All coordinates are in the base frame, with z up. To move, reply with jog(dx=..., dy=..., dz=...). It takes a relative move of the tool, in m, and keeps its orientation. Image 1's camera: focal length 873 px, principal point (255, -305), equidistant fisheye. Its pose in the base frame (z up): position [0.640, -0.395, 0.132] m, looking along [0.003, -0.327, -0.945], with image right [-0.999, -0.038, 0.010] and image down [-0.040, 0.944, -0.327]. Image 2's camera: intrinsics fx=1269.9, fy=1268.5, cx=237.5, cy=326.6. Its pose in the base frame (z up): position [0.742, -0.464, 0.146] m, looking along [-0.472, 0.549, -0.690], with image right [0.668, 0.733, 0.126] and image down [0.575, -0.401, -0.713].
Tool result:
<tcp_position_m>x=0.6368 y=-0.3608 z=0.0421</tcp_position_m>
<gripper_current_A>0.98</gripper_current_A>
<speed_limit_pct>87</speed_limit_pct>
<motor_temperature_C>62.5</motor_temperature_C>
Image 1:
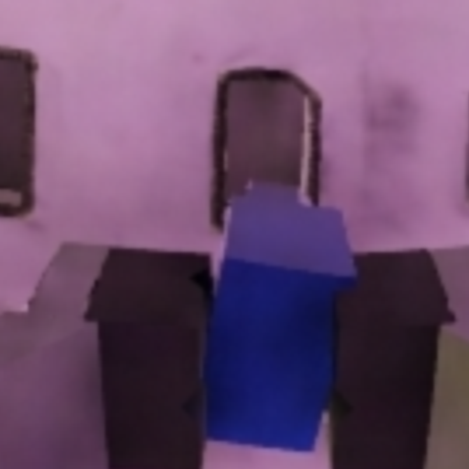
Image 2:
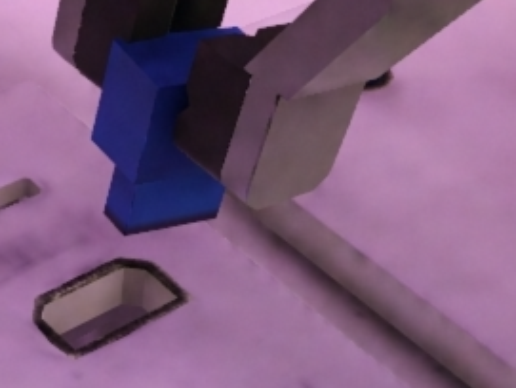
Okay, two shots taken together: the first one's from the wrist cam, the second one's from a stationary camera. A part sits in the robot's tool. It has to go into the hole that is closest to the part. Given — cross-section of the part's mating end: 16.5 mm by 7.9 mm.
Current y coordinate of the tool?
-0.3608 m

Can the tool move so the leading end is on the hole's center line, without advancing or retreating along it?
jog(dx=0.0004, dy=-0.0087, dz=0.0000)
